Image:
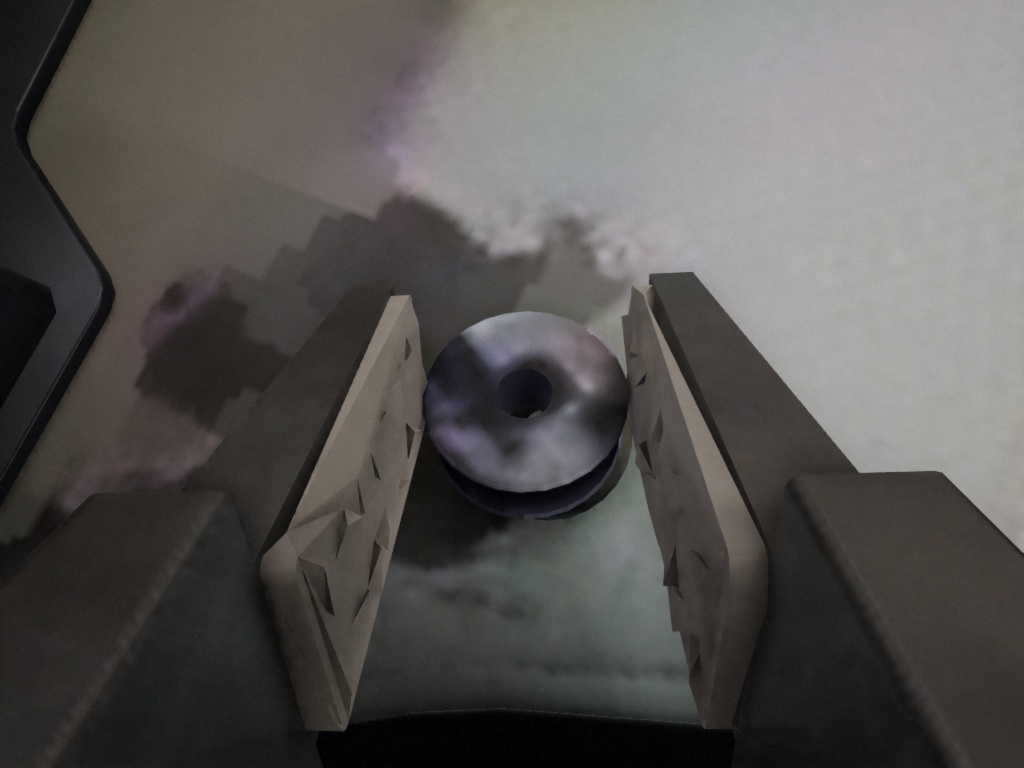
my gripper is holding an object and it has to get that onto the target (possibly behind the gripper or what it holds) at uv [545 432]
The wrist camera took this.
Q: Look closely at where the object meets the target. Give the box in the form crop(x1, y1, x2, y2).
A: crop(390, 160, 810, 580)
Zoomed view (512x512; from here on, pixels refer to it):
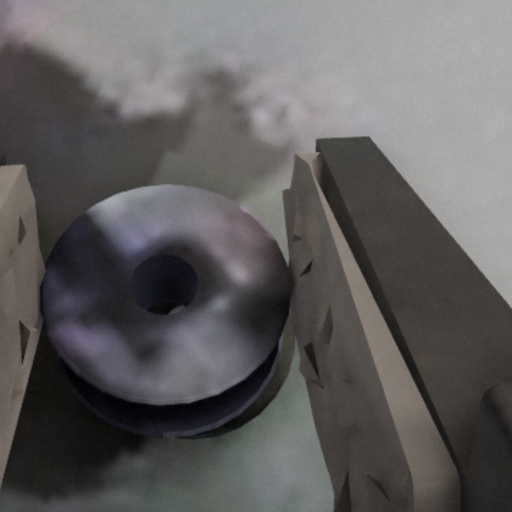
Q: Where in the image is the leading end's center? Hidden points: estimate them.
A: (168, 329)
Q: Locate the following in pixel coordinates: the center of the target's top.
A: (189, 332)
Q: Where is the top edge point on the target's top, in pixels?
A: (188, 229)
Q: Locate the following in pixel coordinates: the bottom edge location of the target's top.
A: (191, 440)
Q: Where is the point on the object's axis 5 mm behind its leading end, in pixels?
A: (165, 305)
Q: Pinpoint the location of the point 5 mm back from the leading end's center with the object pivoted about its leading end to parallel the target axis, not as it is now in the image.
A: (166, 321)
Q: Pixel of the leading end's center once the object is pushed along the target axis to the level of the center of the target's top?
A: (169, 337)
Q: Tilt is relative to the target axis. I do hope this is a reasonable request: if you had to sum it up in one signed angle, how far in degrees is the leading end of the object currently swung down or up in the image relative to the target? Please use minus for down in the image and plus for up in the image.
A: -18°
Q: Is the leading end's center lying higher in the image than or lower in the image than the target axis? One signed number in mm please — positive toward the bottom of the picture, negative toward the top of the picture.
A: 0.5
